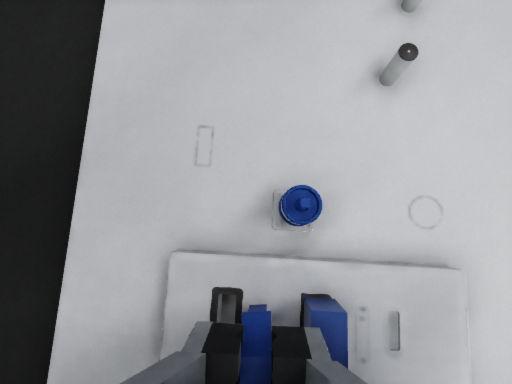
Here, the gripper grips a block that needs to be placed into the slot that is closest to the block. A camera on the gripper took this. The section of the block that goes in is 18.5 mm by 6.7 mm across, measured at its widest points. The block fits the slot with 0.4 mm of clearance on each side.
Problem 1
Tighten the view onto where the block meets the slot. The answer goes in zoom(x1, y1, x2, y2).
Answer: zoom(190, 244, 330, 384)
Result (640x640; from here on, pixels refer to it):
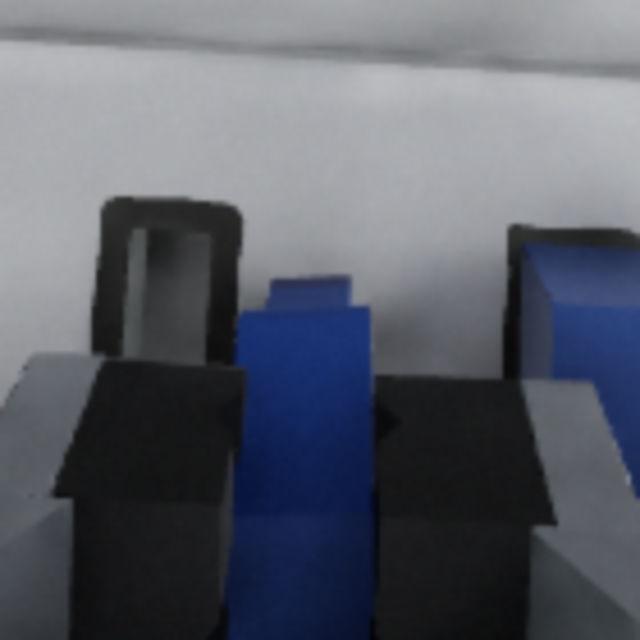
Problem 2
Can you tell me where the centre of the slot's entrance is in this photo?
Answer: (162, 347)
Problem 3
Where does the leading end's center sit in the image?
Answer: (316, 391)
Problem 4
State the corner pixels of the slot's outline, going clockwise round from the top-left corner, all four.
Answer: (128, 226), (213, 232), (198, 473), (110, 465)
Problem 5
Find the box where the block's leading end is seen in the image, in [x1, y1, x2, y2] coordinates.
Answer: [270, 274, 363, 508]
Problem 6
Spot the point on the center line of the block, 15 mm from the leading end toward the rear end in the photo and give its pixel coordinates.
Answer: (309, 494)
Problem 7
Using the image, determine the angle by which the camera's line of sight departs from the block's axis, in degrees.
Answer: 25
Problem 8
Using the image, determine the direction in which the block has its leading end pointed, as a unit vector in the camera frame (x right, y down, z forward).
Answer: [0.05, 0.05, 1.00]
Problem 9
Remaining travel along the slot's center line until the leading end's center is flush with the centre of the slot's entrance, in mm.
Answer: 3.6 mm
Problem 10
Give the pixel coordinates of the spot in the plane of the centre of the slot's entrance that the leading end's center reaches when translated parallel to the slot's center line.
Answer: (318, 375)
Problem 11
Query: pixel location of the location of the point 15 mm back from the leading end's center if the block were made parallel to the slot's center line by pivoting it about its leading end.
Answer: (308, 473)
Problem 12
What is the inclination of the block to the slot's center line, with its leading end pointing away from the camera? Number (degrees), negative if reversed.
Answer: -5
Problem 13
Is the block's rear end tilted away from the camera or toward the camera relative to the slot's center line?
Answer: away
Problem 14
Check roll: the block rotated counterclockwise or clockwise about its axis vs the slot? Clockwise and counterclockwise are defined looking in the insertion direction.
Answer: counterclockwise
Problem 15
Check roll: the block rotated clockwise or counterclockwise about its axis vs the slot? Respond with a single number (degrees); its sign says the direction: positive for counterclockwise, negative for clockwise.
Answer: +6
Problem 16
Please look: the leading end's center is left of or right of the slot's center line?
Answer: right
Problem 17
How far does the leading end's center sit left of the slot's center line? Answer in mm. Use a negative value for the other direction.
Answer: -13.4
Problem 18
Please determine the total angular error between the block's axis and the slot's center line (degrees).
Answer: 5
